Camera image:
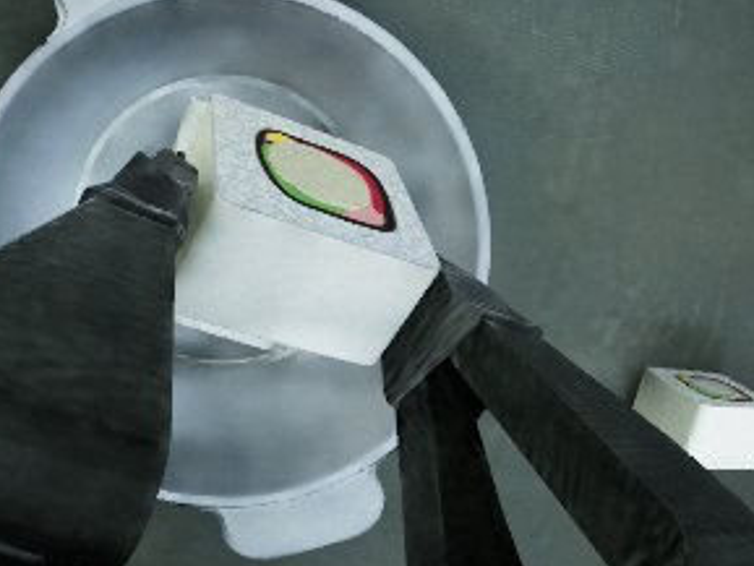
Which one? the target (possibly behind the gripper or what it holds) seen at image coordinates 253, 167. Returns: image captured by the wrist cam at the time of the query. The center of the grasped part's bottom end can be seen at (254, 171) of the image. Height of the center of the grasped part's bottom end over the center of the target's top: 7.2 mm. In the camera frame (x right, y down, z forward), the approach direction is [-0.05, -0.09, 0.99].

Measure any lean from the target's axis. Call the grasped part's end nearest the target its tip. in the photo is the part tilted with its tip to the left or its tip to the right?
left

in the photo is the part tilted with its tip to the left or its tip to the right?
left

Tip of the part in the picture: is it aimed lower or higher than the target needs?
higher

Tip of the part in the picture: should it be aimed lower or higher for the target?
lower

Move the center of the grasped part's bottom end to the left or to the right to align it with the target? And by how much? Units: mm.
right, 0.1 mm
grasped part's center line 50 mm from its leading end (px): (278, 328)
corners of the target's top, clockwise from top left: (191, 96), (343, 145), (314, 235), (162, 189)
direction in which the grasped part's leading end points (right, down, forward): [-0.09, -0.48, 0.87]
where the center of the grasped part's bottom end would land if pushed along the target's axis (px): (252, 168)
